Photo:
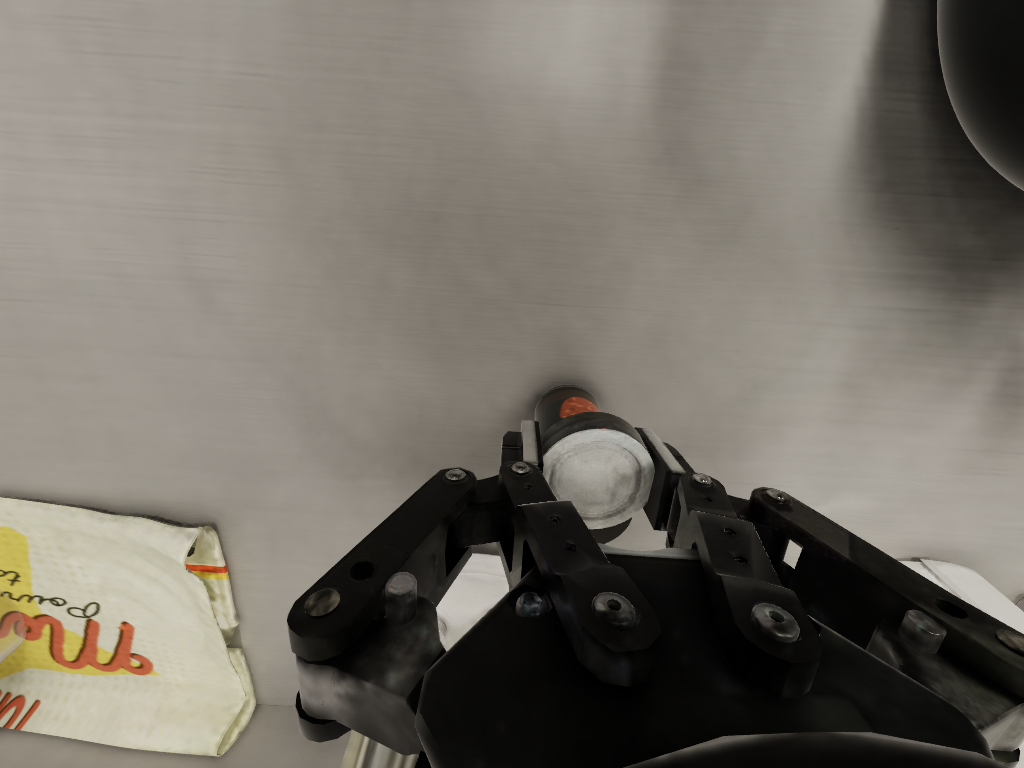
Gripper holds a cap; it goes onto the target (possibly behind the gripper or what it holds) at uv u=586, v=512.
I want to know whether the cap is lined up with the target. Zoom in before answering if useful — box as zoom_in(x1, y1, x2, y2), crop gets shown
zoom_in(380, 200, 830, 650)
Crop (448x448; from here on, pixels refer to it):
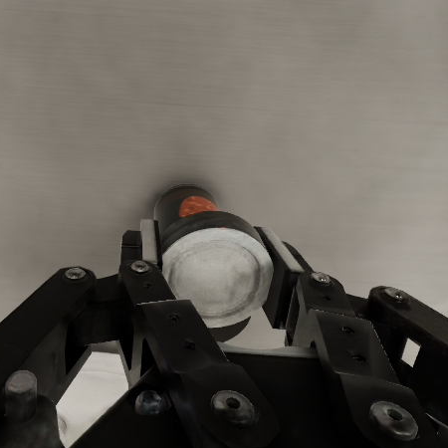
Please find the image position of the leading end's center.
[208, 259]
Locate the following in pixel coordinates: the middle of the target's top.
[205, 311]
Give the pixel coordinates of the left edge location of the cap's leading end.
[154, 270]
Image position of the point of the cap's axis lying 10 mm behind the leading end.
[212, 276]
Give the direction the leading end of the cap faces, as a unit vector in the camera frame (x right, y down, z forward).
[0.02, -0.39, 0.92]
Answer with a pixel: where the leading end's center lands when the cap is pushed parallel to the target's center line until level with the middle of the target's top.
[203, 240]
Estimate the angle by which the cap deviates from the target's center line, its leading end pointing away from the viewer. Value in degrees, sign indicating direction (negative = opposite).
1
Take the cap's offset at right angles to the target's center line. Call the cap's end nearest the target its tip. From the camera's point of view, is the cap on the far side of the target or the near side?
The near side
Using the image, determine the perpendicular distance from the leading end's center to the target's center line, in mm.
36 mm
